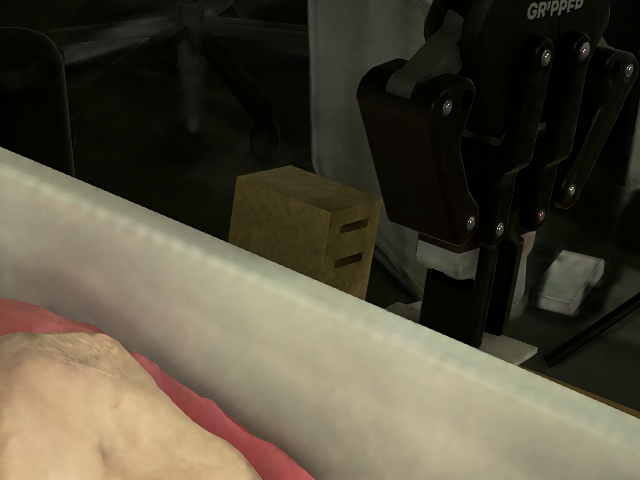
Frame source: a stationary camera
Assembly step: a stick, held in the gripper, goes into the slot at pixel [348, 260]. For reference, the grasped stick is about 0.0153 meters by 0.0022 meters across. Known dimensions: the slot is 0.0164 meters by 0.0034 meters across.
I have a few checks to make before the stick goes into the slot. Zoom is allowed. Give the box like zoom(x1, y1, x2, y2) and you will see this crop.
zoom(270, 110, 580, 420)
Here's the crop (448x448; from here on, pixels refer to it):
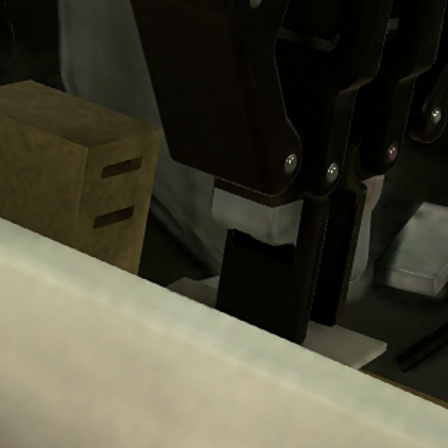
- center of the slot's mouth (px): [113, 217]
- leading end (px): [169, 286]
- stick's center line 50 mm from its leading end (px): [347, 351]
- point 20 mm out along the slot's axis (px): [179, 243]
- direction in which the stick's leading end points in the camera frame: [-0.79, -0.27, 0.56]
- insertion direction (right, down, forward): [-0.78, -0.31, 0.55]
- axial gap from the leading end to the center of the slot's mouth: 21.0 mm
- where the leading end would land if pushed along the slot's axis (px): [100, 258]

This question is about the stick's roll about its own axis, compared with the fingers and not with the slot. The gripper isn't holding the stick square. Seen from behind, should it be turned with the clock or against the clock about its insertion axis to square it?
It should be turned with the clock.

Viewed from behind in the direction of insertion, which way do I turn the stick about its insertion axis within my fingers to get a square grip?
Clockwise

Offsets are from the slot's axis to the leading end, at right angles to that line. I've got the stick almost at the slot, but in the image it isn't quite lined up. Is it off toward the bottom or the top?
bottom

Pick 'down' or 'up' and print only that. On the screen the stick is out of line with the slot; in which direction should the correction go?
up
